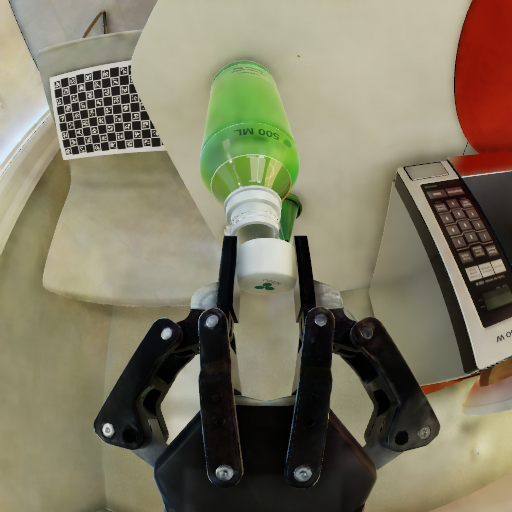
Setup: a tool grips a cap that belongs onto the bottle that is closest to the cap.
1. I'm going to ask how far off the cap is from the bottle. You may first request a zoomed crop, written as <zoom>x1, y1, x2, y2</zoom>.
<zoom>220, 190, 320, 290</zoom>
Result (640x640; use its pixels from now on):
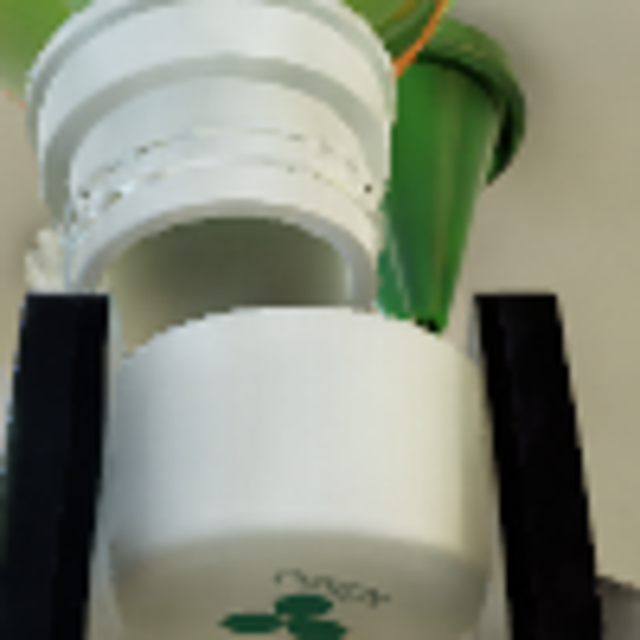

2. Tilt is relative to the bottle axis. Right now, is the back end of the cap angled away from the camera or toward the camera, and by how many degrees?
Away from the camera, 3.9 degrees

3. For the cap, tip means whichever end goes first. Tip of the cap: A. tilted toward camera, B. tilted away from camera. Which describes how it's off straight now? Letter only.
A

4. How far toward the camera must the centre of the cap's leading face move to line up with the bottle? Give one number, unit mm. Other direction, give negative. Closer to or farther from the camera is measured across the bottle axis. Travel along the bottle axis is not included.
0

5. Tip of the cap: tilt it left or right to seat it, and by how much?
Left by 5.1°

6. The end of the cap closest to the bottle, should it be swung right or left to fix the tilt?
It should be swung left.

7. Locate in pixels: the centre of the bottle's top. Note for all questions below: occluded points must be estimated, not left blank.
(225, 298)

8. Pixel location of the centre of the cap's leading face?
(298, 401)

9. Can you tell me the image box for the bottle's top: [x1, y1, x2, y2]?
[71, 201, 377, 383]

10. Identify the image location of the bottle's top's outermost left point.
(71, 313)

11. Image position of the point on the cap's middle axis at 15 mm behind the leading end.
(298, 580)

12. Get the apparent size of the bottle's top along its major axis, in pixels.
306 px

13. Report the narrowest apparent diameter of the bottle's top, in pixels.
181 px

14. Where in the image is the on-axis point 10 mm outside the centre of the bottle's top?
(233, 402)

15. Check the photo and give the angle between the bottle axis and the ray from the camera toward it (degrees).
53.7°

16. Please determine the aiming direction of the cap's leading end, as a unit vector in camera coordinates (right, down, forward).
[0.02, -0.88, 0.47]

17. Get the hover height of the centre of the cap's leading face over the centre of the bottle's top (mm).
10 mm

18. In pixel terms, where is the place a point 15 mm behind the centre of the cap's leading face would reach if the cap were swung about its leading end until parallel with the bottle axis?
(316, 573)

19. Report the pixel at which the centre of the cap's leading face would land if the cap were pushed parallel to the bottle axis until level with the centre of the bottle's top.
(287, 296)
